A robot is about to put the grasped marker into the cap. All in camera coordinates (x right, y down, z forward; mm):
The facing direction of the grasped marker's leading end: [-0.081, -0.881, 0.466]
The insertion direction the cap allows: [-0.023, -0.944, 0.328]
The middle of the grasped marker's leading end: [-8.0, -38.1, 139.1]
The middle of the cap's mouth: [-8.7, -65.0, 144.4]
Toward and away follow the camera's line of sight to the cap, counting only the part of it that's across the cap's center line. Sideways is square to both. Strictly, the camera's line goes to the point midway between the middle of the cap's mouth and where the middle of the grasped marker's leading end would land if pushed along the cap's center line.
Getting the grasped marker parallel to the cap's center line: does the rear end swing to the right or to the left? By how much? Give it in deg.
left, 3 deg

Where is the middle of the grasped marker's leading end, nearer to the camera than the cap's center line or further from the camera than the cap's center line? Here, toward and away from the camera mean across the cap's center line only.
further

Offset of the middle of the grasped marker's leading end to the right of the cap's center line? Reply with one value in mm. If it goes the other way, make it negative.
0.3

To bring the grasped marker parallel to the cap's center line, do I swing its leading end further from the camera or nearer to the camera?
nearer
